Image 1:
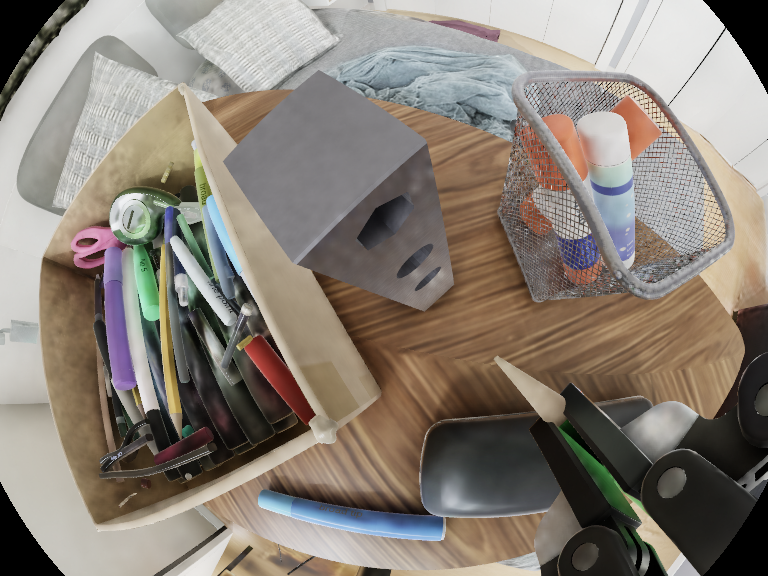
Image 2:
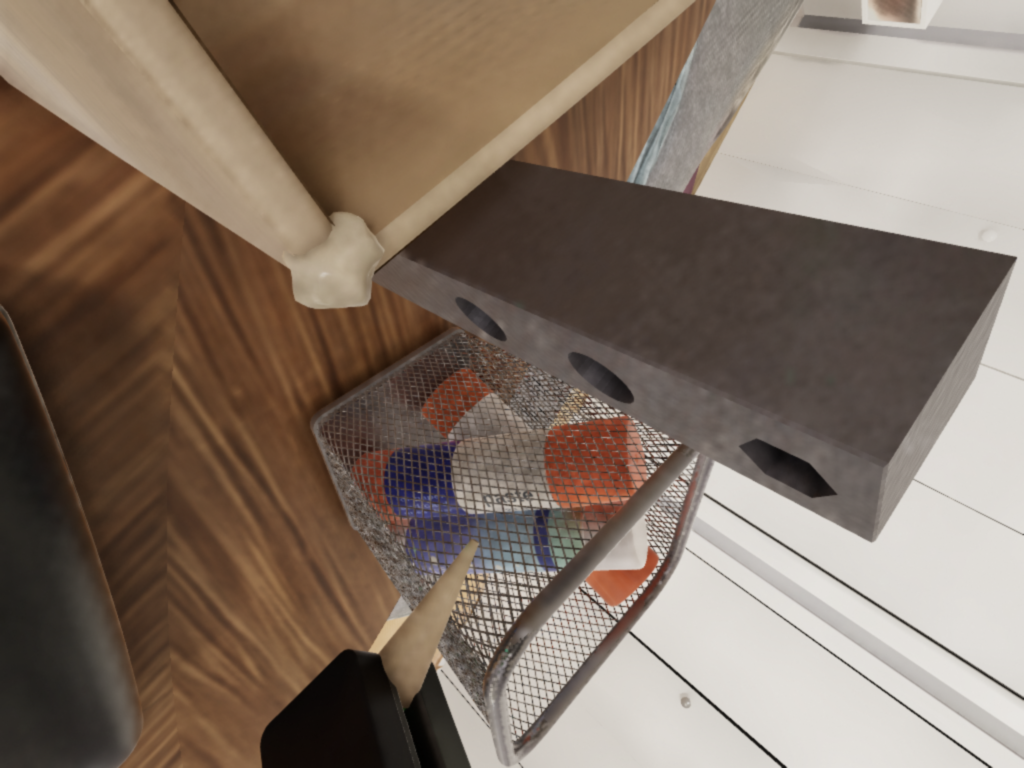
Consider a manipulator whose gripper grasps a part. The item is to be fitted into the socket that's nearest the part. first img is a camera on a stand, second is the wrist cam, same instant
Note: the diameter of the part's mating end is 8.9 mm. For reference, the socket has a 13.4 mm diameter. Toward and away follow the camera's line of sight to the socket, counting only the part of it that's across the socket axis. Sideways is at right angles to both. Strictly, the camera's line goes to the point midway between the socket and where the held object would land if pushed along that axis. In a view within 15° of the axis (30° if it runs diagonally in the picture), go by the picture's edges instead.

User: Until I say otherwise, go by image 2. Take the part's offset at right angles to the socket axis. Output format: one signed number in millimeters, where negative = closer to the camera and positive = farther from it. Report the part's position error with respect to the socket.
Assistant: -1.6

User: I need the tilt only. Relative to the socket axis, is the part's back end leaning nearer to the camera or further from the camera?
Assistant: further

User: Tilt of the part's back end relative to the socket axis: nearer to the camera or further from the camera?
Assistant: further
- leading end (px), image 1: (495, 357)
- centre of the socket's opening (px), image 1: (415, 261)
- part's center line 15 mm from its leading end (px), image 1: (536, 393)
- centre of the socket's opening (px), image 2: (600, 378)
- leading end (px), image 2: (475, 540)
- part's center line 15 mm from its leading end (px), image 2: (424, 627)
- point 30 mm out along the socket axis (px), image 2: (489, 522)
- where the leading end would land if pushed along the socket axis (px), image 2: (601, 375)
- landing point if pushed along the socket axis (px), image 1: (411, 264)
